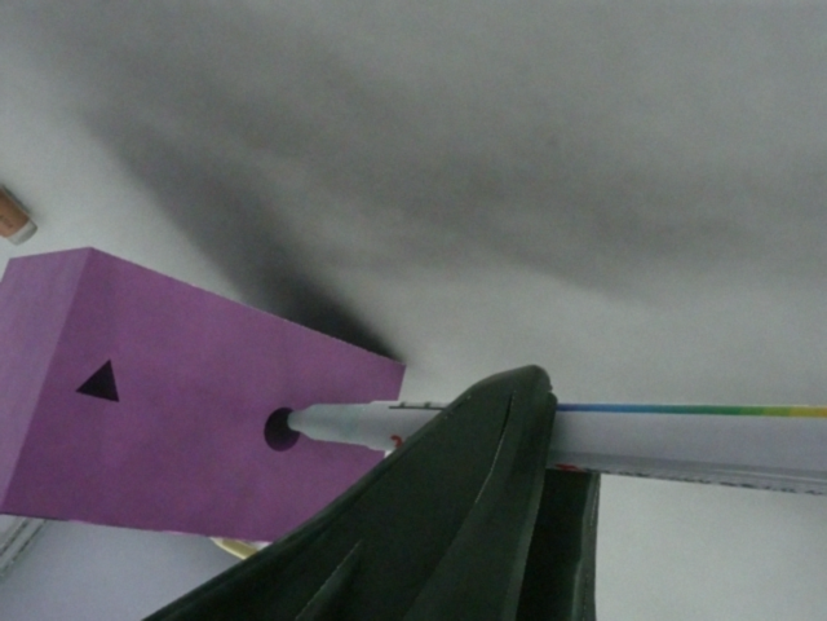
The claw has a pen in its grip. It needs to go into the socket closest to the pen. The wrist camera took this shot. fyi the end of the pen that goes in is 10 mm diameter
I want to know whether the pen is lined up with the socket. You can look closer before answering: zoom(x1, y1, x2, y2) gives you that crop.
zoom(230, 340, 390, 500)
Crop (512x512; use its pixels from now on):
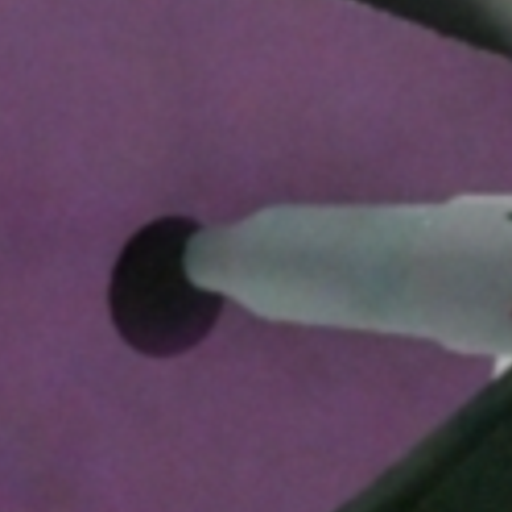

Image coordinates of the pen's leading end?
[177, 256]

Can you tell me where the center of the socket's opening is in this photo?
[169, 286]

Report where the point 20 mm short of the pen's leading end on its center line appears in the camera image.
[342, 265]

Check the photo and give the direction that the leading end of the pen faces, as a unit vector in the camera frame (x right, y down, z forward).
[-0.70, 0.08, 0.71]

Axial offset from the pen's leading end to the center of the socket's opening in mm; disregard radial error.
0.4 mm

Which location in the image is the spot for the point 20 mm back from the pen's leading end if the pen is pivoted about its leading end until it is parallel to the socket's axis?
[342, 292]

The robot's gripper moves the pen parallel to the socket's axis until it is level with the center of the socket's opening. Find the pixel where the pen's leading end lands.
[175, 255]

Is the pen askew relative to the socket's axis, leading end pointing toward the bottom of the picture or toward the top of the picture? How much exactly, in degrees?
5 degrees down

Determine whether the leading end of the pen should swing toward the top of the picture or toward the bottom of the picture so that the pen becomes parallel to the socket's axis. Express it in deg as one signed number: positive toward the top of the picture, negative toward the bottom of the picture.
5
